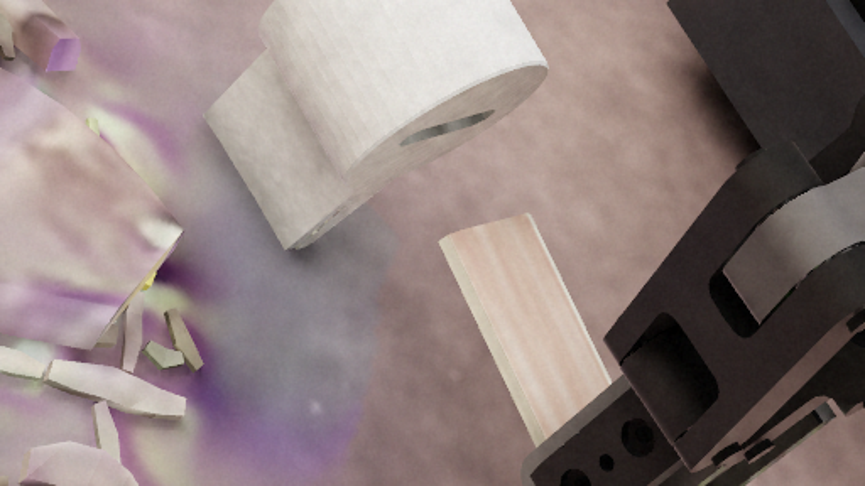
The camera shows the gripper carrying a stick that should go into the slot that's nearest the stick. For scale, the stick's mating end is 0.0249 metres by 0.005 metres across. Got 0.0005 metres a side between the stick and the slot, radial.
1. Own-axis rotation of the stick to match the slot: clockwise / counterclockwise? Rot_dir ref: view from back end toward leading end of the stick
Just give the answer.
Counterclockwise
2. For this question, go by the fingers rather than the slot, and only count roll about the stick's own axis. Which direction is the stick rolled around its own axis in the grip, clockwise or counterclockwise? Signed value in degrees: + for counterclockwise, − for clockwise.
+1
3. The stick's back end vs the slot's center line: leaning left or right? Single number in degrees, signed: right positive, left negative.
-5
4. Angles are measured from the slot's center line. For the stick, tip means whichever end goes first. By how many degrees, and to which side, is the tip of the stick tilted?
5° to the right
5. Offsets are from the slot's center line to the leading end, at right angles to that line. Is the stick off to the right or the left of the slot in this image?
The left
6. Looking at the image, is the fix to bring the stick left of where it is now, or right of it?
The fix is to bring it right.
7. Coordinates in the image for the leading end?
(485, 227)
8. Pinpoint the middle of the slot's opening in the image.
(447, 127)
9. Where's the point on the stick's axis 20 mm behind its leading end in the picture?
(532, 325)
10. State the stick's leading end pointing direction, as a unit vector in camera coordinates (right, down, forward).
[-0.42, -0.89, 0.16]
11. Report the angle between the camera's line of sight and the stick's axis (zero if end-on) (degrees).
81°
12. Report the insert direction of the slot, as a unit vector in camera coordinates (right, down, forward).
[-0.49, -0.86, 0.16]
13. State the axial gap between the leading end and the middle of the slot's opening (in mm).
18.8 mm
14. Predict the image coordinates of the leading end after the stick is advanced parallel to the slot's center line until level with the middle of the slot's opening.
(434, 139)
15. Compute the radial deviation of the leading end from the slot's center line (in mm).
4.4 mm
